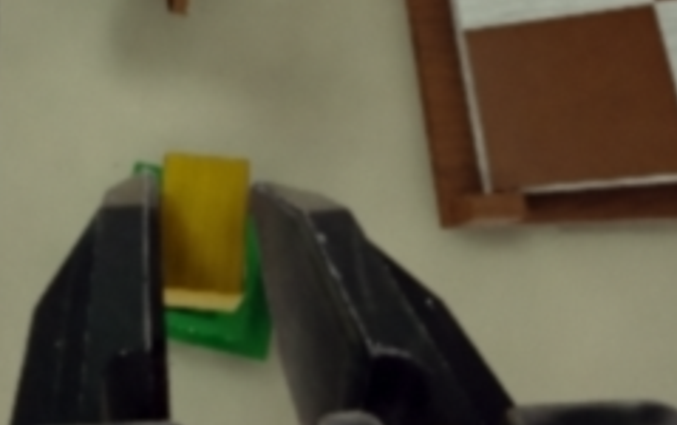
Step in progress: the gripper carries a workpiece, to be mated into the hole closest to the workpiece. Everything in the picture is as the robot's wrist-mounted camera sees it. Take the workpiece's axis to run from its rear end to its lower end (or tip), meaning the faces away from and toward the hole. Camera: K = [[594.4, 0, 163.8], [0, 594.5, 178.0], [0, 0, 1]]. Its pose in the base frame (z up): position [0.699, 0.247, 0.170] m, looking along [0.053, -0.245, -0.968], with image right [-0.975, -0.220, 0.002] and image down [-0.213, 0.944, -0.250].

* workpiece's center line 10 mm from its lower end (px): x=201, y=227
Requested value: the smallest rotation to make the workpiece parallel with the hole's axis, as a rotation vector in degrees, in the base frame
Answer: [-7, -2, 0]
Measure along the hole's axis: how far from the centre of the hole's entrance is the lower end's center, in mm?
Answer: Can't tell exactly when looking along the axis: probably 22 to 38 mm. A look from the side would settle it.
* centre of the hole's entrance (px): x=198, y=260
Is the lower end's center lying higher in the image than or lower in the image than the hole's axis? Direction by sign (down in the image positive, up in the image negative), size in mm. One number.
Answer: 0
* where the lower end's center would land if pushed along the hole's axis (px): x=191, y=261
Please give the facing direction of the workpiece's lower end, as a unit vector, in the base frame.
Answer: [-0.04, 0.12, -0.99]
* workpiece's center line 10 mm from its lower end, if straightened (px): x=202, y=234
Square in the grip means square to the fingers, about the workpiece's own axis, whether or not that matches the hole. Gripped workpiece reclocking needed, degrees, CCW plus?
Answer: +8.0°
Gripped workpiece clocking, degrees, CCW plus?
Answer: -8.0°
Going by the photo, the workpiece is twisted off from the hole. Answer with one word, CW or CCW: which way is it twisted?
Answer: CCW
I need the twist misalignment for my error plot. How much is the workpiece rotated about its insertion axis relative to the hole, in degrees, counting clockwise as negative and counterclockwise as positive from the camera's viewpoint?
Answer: 7.1°
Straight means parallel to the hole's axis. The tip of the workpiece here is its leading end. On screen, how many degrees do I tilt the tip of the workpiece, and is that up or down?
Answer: 7.5°, up
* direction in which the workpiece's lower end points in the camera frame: [0.01, 0.37, 0.93]
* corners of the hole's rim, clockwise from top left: x=175, y=200, x=242, y=215, x=221, y=323, x=151, y=307
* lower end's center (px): x=199, y=242
